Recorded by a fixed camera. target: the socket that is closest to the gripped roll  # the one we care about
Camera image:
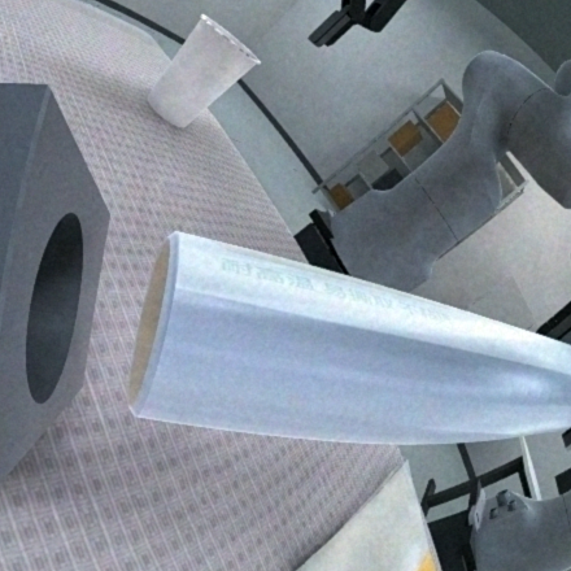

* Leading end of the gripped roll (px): (145, 321)
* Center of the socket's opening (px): (59, 308)
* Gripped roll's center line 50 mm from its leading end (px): (350, 359)
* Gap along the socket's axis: 17.9 mm
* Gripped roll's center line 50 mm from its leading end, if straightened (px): (365, 352)
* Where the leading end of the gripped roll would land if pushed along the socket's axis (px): (59, 307)
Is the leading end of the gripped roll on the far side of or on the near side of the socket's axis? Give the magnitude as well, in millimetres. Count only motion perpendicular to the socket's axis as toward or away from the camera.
Far side, 0.1 mm
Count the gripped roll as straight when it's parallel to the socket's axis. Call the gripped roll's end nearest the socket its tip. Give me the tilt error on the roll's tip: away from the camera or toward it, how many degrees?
Toward the camera, 6.6°
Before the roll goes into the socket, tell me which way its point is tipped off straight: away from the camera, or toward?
Toward
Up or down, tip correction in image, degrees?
Down 2.4°
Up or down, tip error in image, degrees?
Up 2.4°
